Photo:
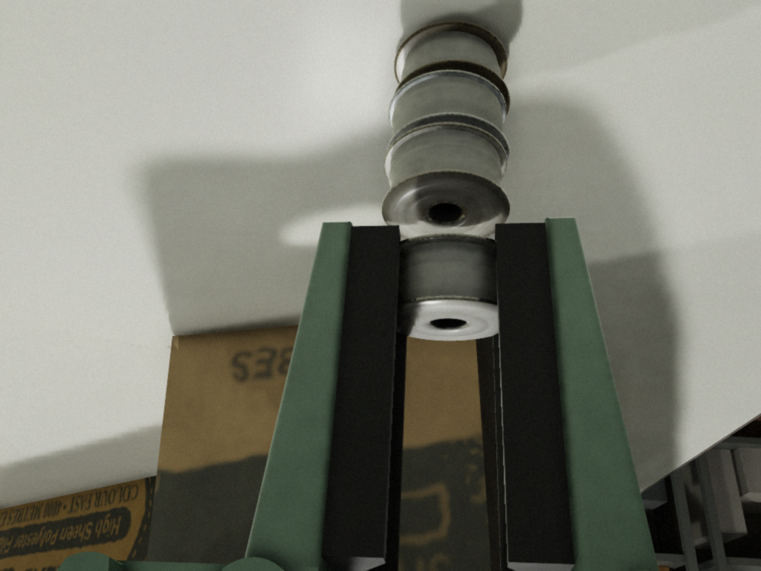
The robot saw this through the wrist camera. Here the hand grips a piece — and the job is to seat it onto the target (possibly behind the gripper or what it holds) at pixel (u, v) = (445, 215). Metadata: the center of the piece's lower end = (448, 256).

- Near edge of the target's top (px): (444, 174)
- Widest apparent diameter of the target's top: 128 px
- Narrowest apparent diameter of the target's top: 76 px
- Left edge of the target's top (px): (381, 216)
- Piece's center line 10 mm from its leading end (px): (448, 314)
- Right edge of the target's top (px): (510, 214)
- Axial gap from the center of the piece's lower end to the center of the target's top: 8.7 mm
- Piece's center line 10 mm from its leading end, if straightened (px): (448, 310)
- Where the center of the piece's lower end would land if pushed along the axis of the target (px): (447, 213)
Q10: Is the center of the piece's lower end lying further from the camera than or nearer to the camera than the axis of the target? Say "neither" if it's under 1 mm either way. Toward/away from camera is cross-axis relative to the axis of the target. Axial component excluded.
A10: neither
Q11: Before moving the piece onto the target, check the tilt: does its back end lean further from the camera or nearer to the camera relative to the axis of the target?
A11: Further
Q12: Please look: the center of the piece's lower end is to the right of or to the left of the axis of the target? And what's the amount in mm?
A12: 0.4 mm right
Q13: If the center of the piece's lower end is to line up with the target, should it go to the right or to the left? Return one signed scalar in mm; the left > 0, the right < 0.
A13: 0.4
